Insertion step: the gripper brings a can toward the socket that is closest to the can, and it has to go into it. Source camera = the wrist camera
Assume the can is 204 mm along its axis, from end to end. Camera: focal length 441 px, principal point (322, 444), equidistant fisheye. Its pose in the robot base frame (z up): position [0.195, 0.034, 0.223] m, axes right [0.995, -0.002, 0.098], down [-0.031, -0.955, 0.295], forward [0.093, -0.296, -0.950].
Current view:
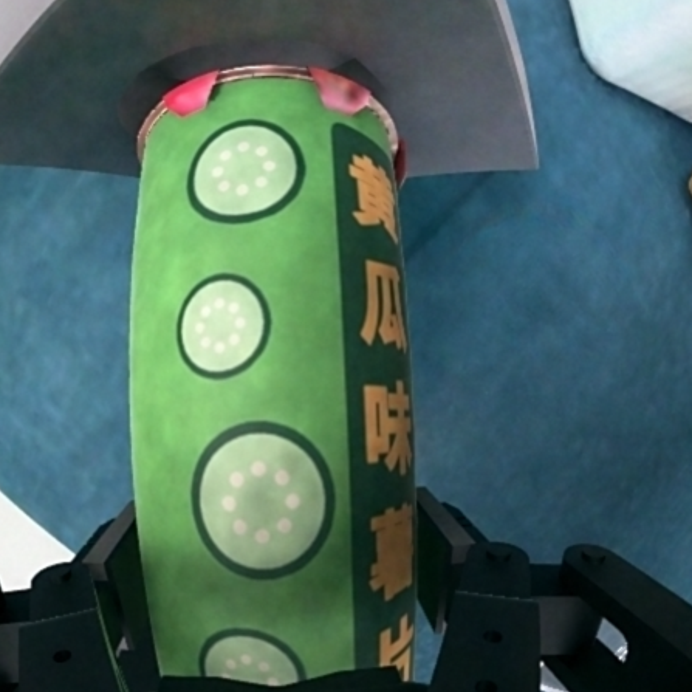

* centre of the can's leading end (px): (271, 151)
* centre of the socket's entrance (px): (254, 109)
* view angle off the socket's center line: 64 degrees
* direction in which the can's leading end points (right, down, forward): [-0.04, -1.00, -0.03]
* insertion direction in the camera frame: [-0.05, -0.95, -0.30]
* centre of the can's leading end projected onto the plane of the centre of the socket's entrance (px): (269, 114)
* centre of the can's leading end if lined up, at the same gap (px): (255, 148)
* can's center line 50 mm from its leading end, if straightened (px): (279, 332)
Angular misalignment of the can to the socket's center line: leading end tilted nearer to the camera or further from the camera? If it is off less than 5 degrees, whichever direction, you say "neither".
further
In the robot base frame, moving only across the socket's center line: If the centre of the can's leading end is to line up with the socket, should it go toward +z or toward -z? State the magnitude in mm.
+z, 4 mm
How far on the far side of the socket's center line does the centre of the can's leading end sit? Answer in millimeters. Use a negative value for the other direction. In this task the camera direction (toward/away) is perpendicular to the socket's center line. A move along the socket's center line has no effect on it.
3
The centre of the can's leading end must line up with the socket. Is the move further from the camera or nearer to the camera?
nearer
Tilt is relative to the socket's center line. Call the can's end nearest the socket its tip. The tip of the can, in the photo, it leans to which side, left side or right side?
right
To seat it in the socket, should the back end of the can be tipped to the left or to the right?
right
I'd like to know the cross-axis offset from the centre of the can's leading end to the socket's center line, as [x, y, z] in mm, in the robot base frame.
[-3.8, -0.2, 3.5]
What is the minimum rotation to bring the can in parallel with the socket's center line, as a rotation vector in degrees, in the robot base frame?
[15, 1, 2]
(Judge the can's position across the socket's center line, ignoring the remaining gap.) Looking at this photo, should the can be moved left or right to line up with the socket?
It should be moved left.
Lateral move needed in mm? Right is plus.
-4 mm
